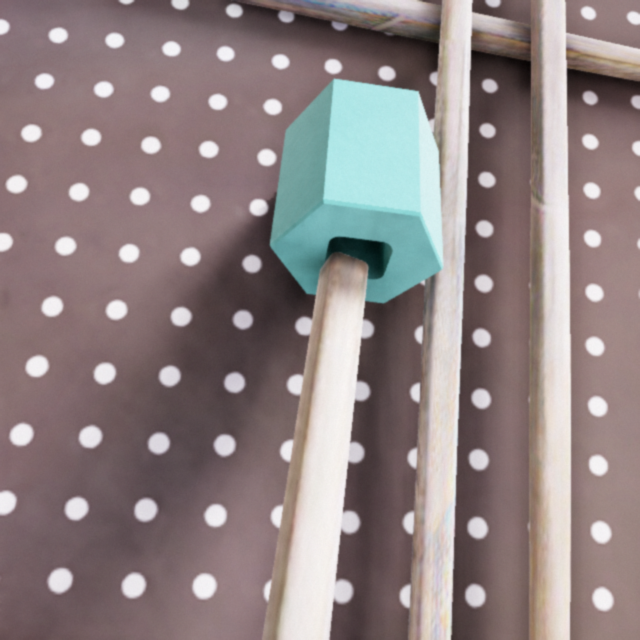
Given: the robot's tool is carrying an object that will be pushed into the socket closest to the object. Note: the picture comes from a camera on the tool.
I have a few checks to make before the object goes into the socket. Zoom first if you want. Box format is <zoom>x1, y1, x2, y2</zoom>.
<zoom>210, 160, 490, 440</zoom>
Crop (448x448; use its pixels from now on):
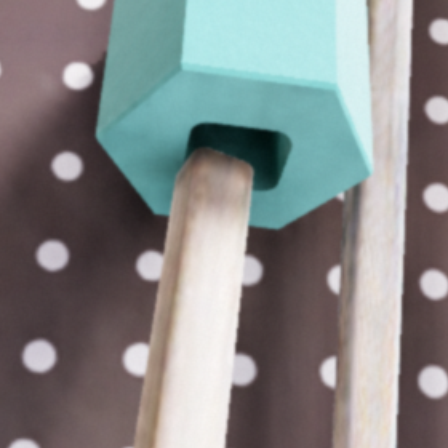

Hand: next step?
Swing the object's back end 3° right and 3° to the far side, pivoting on its leading end. Twist it 16° counterclockwise, as seen from its back end. Shift the object 2 mm right and 2 mm to the near side. Then push it straight in.

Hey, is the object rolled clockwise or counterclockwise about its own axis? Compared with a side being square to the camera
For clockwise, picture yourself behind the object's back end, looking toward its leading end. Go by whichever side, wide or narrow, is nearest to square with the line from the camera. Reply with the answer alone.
clockwise

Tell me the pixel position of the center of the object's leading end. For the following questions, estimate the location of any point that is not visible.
[214, 170]

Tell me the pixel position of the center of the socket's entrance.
[235, 158]

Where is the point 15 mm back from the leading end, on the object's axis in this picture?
[197, 298]

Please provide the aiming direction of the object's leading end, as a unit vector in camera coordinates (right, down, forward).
[0.12, -0.83, 0.55]

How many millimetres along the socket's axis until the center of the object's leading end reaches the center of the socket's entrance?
0 mm

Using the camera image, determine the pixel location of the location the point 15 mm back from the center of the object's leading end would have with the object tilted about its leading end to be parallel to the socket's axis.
[206, 303]

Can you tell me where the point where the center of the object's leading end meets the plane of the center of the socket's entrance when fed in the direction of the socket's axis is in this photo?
[214, 167]

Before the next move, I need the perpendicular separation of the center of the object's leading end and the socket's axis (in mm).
3 mm
